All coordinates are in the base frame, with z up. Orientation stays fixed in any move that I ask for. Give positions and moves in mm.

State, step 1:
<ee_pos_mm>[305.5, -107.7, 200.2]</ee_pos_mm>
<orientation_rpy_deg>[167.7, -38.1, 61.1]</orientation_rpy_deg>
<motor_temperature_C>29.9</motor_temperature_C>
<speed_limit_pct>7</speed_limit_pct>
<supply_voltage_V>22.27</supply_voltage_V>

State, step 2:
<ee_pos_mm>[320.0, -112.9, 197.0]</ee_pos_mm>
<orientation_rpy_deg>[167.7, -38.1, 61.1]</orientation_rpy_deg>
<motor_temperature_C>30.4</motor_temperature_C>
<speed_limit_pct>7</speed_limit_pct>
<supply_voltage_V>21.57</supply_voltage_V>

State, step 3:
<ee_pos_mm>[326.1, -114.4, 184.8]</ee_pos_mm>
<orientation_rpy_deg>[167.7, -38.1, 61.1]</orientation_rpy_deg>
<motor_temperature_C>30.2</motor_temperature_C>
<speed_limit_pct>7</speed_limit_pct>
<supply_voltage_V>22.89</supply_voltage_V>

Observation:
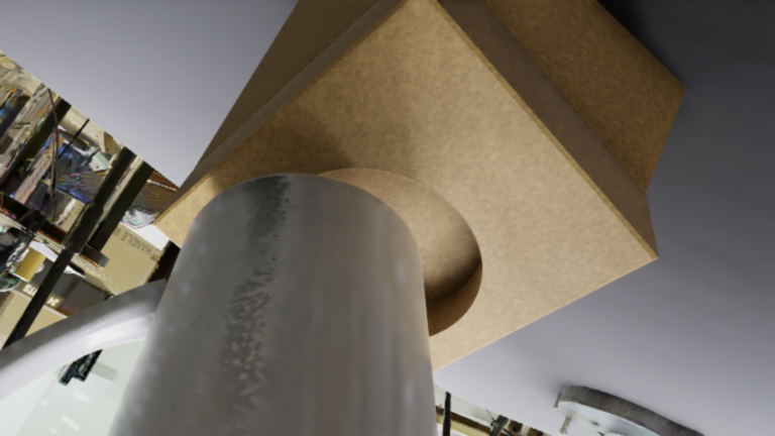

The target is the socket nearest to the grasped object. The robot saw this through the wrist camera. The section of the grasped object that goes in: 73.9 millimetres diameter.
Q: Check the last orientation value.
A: [167.7, -38.1, 61.1]

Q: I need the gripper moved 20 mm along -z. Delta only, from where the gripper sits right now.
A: [0.0, 0.0, -20.0]
